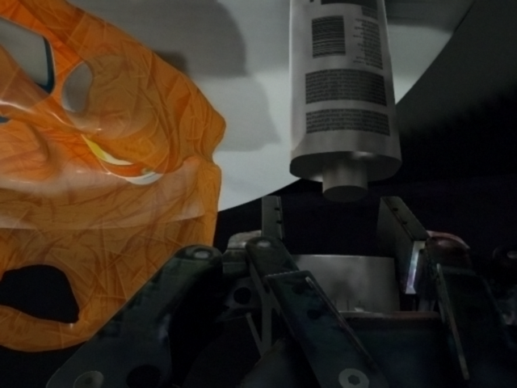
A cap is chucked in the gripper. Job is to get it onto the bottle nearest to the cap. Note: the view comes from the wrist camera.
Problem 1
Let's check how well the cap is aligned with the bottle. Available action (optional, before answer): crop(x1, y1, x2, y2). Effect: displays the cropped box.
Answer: crop(220, 170, 400, 350)
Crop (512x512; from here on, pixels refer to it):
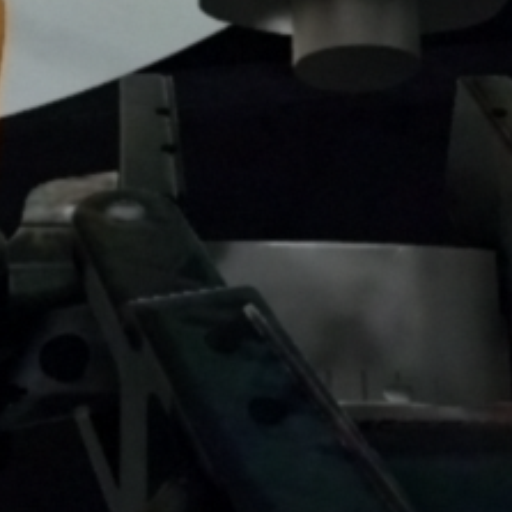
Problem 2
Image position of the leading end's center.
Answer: (322, 253)
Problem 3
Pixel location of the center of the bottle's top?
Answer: (357, 69)
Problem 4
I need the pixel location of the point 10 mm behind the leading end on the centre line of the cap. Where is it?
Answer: (324, 329)
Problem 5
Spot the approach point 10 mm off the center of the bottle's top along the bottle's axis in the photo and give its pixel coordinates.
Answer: (360, 135)
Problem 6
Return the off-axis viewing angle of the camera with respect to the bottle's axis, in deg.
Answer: 68
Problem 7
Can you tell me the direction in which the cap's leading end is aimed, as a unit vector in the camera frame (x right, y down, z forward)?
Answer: [0.02, -0.96, 0.26]
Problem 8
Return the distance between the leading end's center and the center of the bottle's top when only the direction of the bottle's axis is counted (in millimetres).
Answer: 26.9
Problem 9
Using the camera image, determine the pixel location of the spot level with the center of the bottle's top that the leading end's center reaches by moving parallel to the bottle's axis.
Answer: (316, 70)
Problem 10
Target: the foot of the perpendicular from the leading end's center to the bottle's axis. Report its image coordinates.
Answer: (366, 253)
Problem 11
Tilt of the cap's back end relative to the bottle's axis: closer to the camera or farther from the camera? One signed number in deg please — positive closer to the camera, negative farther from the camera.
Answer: -7
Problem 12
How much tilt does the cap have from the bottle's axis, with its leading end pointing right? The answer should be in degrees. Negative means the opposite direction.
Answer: 1
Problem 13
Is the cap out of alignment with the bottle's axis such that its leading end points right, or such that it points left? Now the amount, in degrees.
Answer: 1° right
